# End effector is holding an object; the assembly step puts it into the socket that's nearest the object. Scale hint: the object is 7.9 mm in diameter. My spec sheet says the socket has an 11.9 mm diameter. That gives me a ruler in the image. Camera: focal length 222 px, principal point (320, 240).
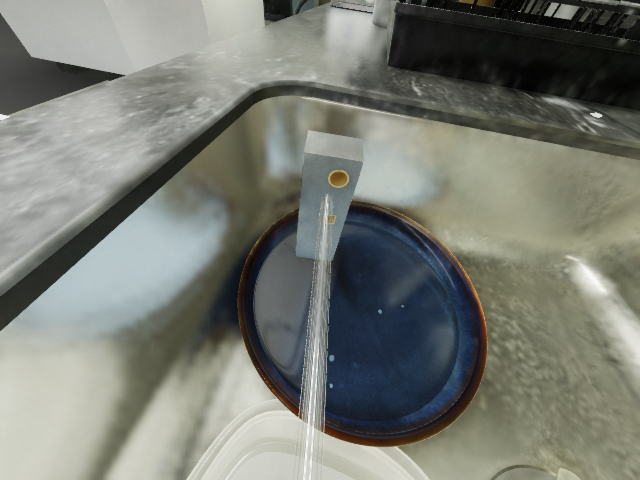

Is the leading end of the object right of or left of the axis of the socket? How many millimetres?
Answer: left, 6.8 mm
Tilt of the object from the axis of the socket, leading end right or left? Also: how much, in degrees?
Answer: 0 degrees
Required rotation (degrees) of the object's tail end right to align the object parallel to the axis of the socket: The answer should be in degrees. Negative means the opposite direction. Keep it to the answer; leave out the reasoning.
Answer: 0
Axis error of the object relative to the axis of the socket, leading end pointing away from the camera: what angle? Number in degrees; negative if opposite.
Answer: 4
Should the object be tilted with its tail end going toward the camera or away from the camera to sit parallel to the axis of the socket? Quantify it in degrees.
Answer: away, 4 degrees
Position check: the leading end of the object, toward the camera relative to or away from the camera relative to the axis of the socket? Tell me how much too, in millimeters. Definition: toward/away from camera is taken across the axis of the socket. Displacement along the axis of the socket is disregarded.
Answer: away, 2.7 mm
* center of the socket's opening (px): (338, 179)
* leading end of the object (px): (327, 199)
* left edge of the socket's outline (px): (329, 178)
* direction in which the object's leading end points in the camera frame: [0.07, -0.73, 0.68]
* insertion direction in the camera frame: [0.07, -0.77, 0.64]
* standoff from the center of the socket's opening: 18.0 mm
